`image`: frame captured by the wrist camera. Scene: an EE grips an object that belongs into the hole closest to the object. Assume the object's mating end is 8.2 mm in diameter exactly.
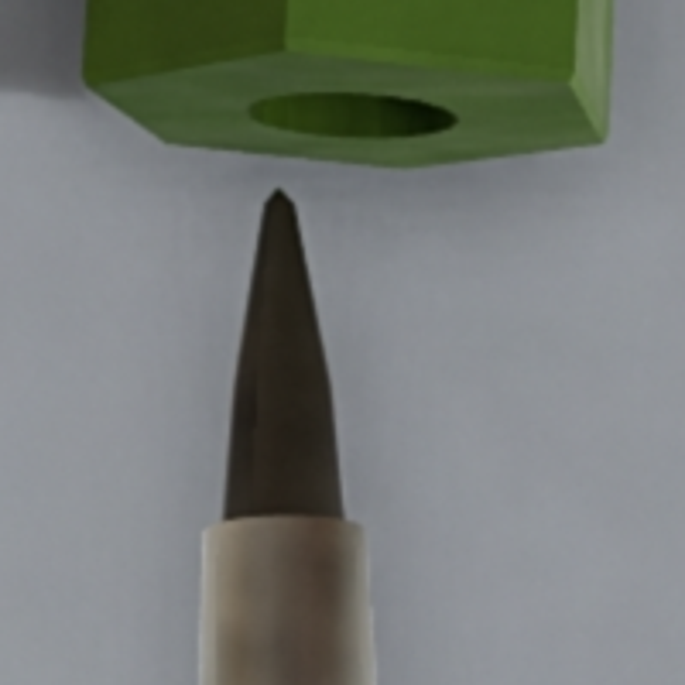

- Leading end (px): (278, 185)
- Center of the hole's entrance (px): (351, 116)
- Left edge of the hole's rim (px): (244, 111)
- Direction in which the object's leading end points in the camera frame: [-0.01, -0.96, 0.27]
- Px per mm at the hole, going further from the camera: 4.3
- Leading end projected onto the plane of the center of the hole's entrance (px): (283, 97)
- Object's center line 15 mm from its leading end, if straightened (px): (260, 499)

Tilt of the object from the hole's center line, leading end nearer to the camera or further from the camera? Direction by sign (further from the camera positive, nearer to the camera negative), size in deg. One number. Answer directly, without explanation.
9.0

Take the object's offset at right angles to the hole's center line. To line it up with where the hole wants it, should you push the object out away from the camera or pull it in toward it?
Push out

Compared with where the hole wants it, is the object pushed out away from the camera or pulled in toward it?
Pulled in

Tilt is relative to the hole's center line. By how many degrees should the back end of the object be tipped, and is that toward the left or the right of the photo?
4.1°, toward the left.

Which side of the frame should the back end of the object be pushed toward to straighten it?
Left
